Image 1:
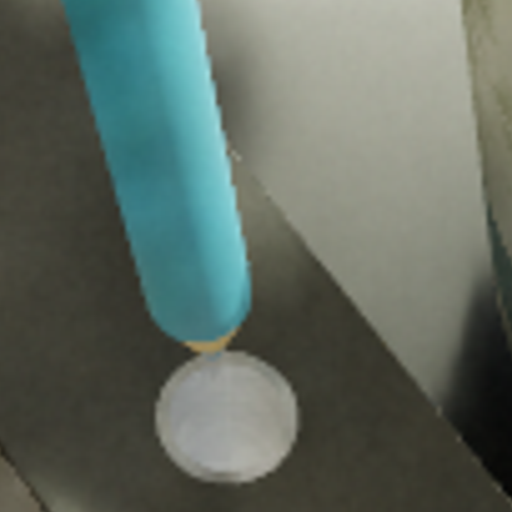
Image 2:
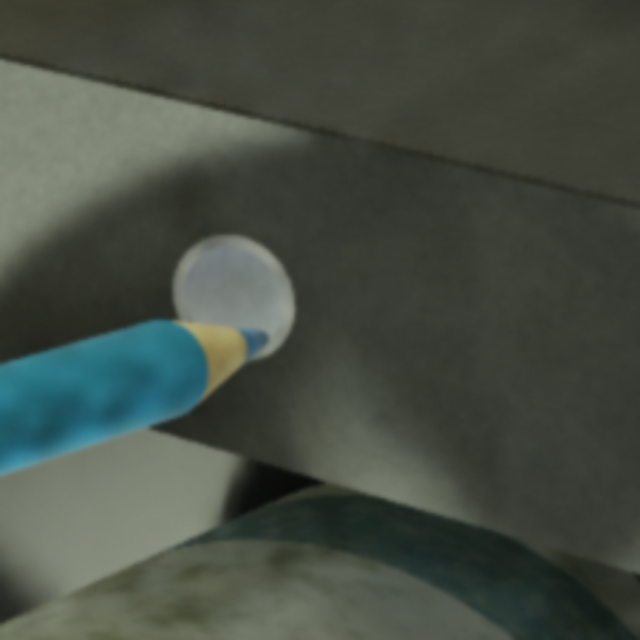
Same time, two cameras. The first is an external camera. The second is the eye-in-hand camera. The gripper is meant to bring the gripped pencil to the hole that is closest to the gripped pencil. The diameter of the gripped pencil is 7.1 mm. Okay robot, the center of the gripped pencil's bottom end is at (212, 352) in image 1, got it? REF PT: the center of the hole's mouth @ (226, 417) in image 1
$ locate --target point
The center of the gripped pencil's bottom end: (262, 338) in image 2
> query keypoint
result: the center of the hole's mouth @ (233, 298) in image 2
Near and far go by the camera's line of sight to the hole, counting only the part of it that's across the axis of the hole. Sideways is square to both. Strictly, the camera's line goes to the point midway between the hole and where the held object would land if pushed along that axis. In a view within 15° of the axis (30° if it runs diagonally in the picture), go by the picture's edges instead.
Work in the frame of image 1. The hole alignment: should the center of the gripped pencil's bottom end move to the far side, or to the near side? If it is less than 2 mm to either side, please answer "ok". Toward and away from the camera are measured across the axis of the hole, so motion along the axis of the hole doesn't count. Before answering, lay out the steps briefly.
Image 1: leading end at (212, 352), hole at (226, 417)
Image 2: leading end at (262, 338), hole at (233, 298)
Let g be the gap along the axis, d the offset away from image 1's camera, and s the offset to the right in image 1
s ≈ -1.0 mm
In image 1 it looks 4.5 mm out along the axis: 0.38 g + 0.93 d = 4.5
In image 2 it looks -0.2 mm out along the axis: 0.51 g - 0.17 d + 0.84 s = -0.2
Solving: g = 2.5 mm, d = 3.8 mm
Final answer: near side

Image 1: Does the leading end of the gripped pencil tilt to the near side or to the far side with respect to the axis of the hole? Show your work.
If it were straight, the gripped pencil would be seen about 23° from end-on
It's seen about 16° from end-on
Its tail end leans 23 - 16 = 7° to the near side, so its leading end points to the far side
Final answer: far side

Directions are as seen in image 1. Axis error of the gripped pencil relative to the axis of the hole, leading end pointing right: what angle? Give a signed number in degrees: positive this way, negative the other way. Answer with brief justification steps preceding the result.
Leading end at (212, 352)
50 mm back along its center line: (157, 118)
If it were straight, that would be at (213, 21)
The difference has a component of 54.7 px left
At about 16.95 px/mm, that's 54.7 / 16.95 = 3.2 mm
Its tail end leans asin(3.2 / 50) = 4° that way, so its leading end points right
Final answer: 4
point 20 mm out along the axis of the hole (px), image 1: (227, 302)
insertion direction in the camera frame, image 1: [0.09, 0.46, 0.88]
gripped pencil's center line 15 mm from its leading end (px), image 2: (161, 369)
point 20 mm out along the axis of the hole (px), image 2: (106, 375)
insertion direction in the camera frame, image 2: [0.62, -0.31, 0.72]
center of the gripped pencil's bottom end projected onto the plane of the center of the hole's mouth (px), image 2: (276, 328)
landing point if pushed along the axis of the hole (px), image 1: (212, 365)

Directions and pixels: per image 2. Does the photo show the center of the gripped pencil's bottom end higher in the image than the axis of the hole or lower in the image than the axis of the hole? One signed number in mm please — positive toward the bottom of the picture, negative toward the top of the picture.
3.7

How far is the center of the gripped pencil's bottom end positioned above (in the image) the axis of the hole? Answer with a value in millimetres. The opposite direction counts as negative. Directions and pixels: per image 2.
-3.7
